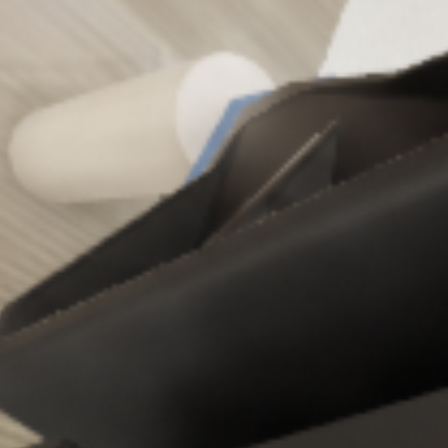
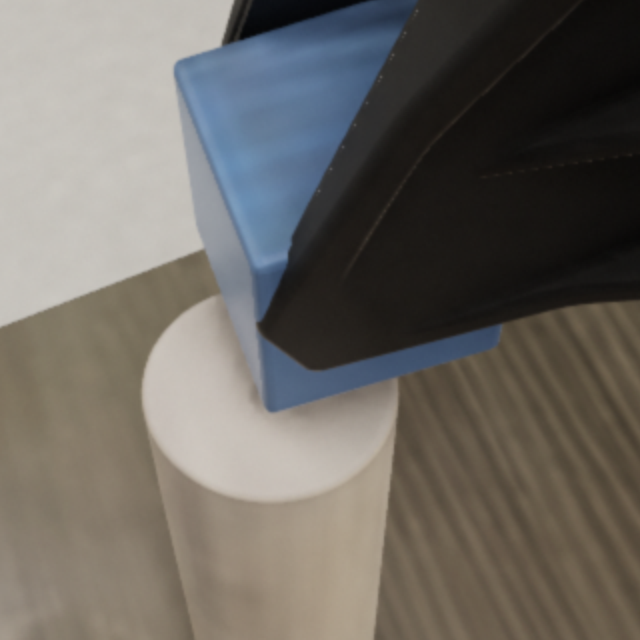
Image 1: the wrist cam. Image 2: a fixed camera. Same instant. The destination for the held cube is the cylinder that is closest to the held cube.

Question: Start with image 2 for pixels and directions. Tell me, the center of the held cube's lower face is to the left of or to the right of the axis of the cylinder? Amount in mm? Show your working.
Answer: Leading end at [339, 281], cylinder at [266, 385]
Gap along the axis ≈ 2.6 mm
Pushed straight on, it lands at [338, 293]
Its miss has a component of 73.7 px right
Scale that way ≈ 8.6 px/mm
Offset = 73.7 / 8.6 = 8.6 mm
Answer: 8.6 mm right

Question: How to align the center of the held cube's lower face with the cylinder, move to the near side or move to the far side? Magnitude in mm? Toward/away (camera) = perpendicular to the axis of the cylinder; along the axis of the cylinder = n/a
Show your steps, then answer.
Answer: Image 2: leading end at [339, 281], cylinder at [266, 385]
Image 1: leading end at [250, 190], cylinder at [237, 120]
Let g be the gap along the axis, d the offset away from image 2's camera, and s the offset to the right in image 2
s ≈ 8.6 mm
In image 2 it looks 11.9 mm out along the axis: 0.5 g + 0.87 d - 0.05 s = 11.9
In image 1 it looks 15.0 mm across the axis (down is positive): 0.91 d + 0.41 s = 15.0
Solving: g = 2.7 mm, d = 12.6 mm
Answer: 12.6 mm to the near side

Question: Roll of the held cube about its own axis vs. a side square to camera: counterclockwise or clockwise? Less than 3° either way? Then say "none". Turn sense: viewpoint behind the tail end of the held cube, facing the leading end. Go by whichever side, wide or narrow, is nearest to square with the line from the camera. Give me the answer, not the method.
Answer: counterclockwise

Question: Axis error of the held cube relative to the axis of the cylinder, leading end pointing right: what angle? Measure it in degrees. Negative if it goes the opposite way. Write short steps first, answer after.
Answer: Leading end at [339, 281]
20 mm back along its center line: [338, 176]
If it were straight, that would be at [341, 176]
The difference has a component of 2.9 px left
At about 9.69 px/mm, that's 2.9 / 9.69 = 0.3 mm
Its tail end leans asin(0.3 / 20) = 1° that way, so its leading end points right
Answer: +1
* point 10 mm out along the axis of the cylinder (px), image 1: [267, 114]
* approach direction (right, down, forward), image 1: [-0.71, 0.03, 0.70]
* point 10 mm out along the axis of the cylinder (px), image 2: [263, 341]
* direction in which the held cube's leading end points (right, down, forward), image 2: [0.22, 0.50, 0.83]
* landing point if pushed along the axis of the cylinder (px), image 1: [242, 191]

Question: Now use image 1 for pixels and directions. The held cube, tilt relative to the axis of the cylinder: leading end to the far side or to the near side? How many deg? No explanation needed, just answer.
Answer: 1° to the near side

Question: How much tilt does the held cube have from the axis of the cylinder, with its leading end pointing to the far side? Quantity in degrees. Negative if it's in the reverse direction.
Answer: -1

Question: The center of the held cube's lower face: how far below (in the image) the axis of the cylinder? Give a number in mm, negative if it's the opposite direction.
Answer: +15.2

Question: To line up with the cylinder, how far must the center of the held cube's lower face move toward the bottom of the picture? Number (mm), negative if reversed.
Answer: -15.2
